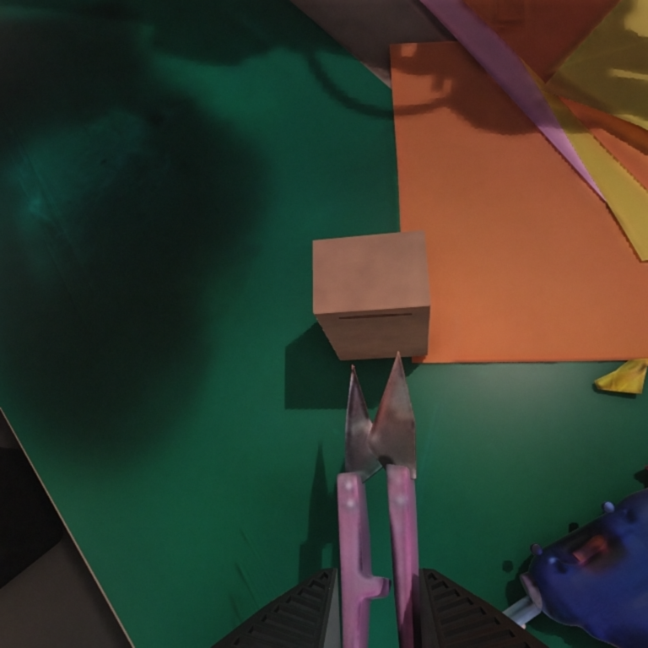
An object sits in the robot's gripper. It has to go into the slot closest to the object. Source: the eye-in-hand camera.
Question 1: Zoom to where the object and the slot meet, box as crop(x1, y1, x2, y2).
crop(190, 278, 560, 648)
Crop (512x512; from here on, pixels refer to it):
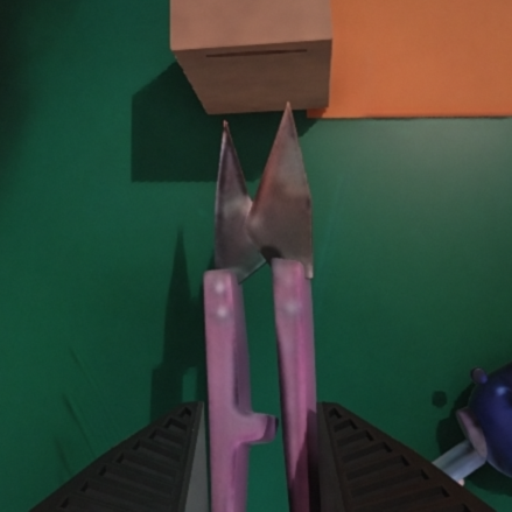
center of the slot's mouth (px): (255, 53)
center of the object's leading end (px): (256, 111)
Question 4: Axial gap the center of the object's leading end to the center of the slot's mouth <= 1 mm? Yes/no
no
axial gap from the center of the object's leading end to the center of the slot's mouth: 17 mm
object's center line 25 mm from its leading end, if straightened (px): (260, 204)
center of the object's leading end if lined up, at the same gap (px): (258, 111)
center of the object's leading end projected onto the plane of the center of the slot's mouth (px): (253, 53)
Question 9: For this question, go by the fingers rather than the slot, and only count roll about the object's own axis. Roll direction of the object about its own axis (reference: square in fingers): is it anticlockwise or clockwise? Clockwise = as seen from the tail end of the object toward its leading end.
anticlockwise
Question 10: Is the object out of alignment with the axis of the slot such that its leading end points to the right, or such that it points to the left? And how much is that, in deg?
0°
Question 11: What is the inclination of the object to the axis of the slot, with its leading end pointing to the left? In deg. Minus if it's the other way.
0
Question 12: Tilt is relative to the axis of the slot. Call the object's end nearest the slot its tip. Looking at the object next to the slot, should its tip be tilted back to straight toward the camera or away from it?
Its tip should be tilted back toward the camera.
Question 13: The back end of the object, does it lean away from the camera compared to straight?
No
